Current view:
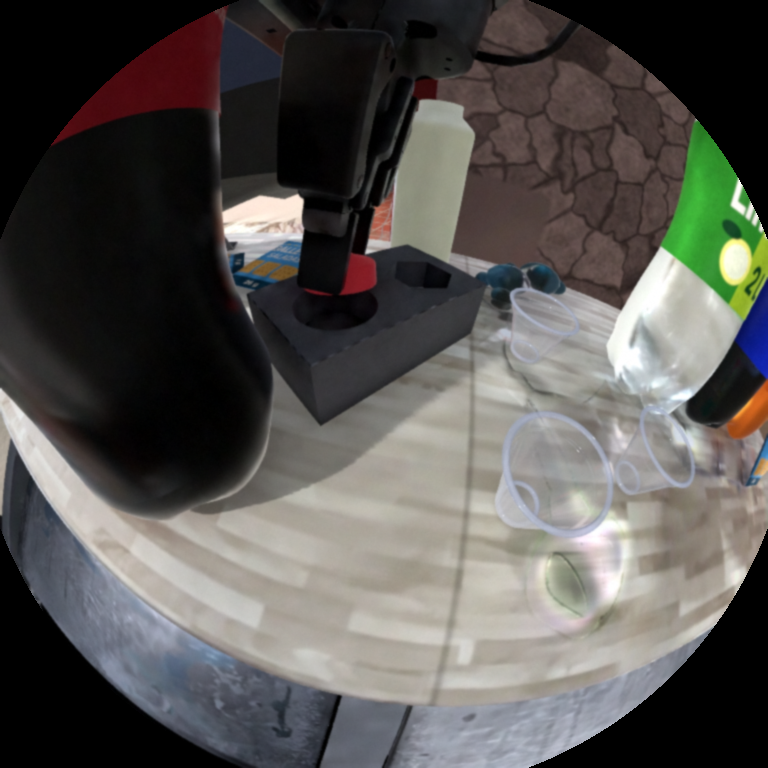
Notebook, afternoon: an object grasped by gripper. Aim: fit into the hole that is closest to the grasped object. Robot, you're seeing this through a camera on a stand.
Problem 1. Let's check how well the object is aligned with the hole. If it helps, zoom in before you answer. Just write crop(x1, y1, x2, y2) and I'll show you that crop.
crop(280, 240, 430, 390)
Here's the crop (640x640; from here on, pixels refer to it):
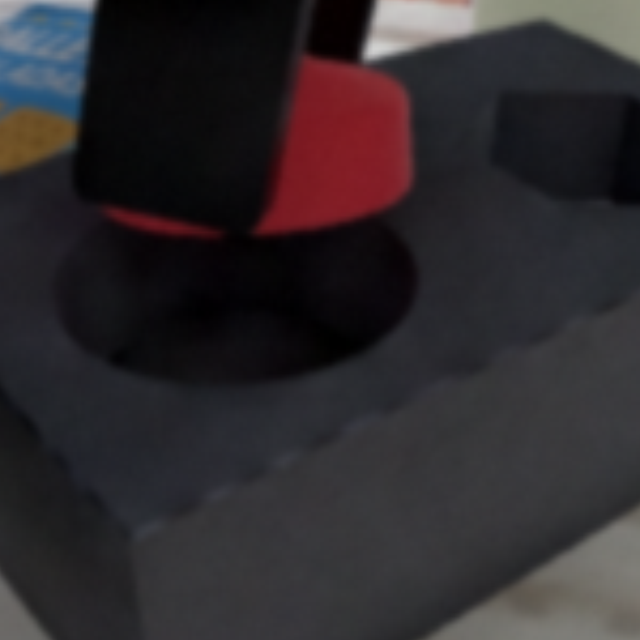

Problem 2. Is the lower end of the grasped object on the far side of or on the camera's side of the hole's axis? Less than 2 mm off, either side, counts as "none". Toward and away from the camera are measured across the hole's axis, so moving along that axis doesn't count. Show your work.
Bottom at (254, 183), hole at (234, 273)
Gap along the axis ≈ 3.9 mm
Pushed straight in, it lands at (255, 210)
Its miss has a component of 61.8 px away from the camera
Scale that way ≈ 4.12 px/mm
Offset = 61.8 / 4.12 = 15.0 mm
Final answer: Far side

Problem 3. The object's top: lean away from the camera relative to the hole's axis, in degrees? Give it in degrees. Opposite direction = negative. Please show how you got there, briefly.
Bottom at (254, 183)
10 mm back along its center line: (251, 108)
If it were straight, that would be at (254, 113)
The difference has a component of 6.4 px away from the camera
At about 3.33 px/mm, that's 6.4 / 3.33 = 1.9 mm
Its top leans asin(1.9 / 10) = 11° that way, so its bottom points towards the camera
Final answer: 11

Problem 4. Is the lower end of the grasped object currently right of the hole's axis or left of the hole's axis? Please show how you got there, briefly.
Bottom at (254, 183), hole at (234, 273)
Gap along the axis ≈ 3.9 mm
Pushed straight in, it lands at (255, 210)
Its miss has a component of 22.1 px right
Scale that way ≈ 8.13 px/mm
Offset = 22.1 / 8.13 = 2.7 mm
Final answer: Right

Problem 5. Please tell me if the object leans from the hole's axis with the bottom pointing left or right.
Right

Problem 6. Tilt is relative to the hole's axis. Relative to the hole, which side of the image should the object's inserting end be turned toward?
Left
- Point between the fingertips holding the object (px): (220, 152)
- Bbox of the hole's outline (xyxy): [51, 186, 418, 384]
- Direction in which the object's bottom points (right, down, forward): [-0.02, 0.79, 0.61]
